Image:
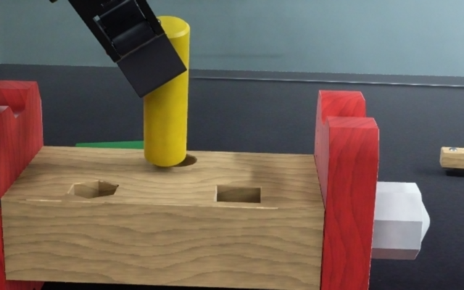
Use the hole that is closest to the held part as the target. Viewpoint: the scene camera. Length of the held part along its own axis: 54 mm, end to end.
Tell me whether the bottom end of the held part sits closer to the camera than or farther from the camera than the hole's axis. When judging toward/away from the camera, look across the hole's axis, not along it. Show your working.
Leading end at (165, 156), hole at (175, 159)
Gap along the axis ≈ 4.2 mm
Pushed straight in, it lands at (165, 166)
Its miss has a component of 6.7 px closer to the camera
Scale that way ≈ 0.86 px/mm
Offset = 6.7 / 0.86 = 7.8 mm
=> closer
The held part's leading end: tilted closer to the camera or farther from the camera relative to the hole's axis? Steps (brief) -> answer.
If it were straight, the held part would be seen about 72° from end-on
It's seen about 55° from end-on
Its tail end leans 72 - 55 = 17° closer to the camera, so its leading end points farther from the camera
=> farther
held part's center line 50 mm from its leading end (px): (166, 35)
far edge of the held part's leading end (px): (165, 144)
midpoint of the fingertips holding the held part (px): (152, 63)
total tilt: 17°
